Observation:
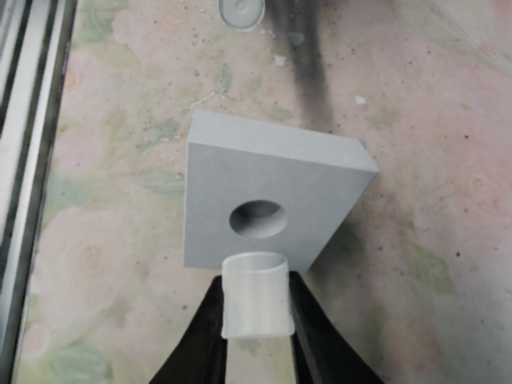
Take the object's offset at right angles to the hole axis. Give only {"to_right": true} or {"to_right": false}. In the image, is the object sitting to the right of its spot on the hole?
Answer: {"to_right": false}
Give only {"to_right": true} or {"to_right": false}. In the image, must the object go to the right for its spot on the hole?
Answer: {"to_right": true}
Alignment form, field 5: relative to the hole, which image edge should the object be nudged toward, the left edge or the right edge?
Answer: Right edge
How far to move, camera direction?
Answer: 4 mm away from the camera.
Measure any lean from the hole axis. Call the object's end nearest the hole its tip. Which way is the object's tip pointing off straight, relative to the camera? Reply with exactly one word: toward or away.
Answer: toward
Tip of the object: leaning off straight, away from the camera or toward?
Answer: Toward
